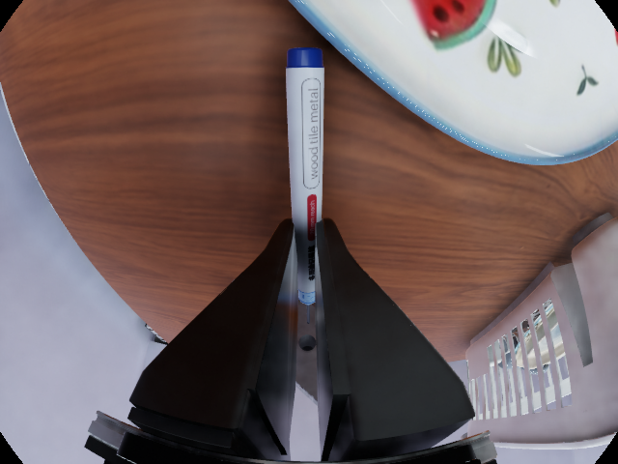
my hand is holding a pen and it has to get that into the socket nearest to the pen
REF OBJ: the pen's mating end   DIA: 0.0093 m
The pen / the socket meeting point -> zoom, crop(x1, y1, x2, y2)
crop(260, 280, 360, 380)
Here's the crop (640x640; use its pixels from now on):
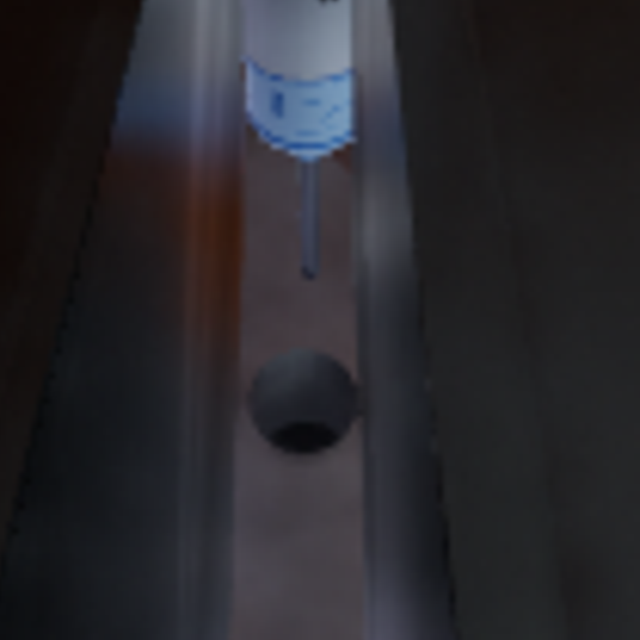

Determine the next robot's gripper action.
Swing the pen's back end 12° toward the viewer, pivoting on its leading end. Shift the pen 0.9 mm to the left and 3.8 mm toward the viewer. Then push it straight in.

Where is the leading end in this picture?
(310,275)

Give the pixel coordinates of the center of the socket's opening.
(303,401)

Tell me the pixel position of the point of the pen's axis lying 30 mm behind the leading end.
(307,52)

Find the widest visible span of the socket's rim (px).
111 px

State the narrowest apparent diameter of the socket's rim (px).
103 px

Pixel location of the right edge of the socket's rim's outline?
(358,399)

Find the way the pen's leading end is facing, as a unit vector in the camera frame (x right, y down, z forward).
[0.01, 0.80, 0.59]

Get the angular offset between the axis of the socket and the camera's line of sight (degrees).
16°

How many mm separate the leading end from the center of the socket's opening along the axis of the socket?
26.5 mm

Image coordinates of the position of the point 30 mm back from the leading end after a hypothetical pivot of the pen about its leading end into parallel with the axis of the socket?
(309,127)

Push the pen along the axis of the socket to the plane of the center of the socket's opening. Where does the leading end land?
(311,365)
